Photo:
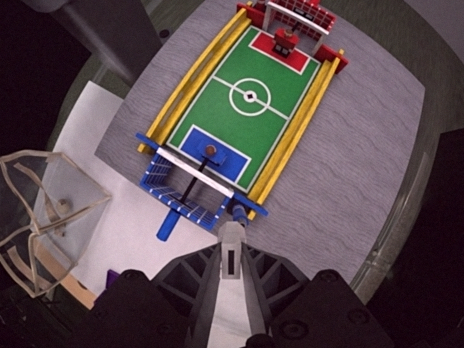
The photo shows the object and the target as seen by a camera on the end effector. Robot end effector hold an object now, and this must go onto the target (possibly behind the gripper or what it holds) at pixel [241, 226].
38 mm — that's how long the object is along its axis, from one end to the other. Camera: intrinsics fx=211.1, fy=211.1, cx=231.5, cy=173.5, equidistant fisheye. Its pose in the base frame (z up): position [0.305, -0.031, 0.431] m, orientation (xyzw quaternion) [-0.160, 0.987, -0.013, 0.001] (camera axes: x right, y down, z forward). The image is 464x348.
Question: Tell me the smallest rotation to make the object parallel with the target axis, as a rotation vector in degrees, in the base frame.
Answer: [8, 2, 0]
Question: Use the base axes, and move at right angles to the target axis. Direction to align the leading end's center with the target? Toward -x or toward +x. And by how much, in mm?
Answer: -x, 6.9 mm
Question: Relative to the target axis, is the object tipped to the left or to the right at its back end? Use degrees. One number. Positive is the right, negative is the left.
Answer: -1
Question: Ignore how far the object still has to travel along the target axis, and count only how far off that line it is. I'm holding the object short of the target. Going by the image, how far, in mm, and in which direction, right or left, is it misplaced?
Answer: 7.3 mm, left
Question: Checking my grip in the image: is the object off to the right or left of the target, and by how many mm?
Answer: Left, 7.3 mm
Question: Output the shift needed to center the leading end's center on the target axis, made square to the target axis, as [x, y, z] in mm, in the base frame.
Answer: [-6.9, -2.4, 0.0]
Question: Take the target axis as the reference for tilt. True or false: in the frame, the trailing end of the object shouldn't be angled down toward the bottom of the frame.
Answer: True
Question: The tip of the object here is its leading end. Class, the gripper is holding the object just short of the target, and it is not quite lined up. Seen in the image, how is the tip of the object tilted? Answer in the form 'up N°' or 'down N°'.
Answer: up 8°
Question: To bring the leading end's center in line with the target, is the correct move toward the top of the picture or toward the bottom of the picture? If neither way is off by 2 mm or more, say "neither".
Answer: neither
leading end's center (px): x=231, y=233
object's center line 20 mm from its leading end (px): x=231, y=246
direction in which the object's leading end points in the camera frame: [0.01, -0.11, 0.99]
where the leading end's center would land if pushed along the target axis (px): x=231, y=226
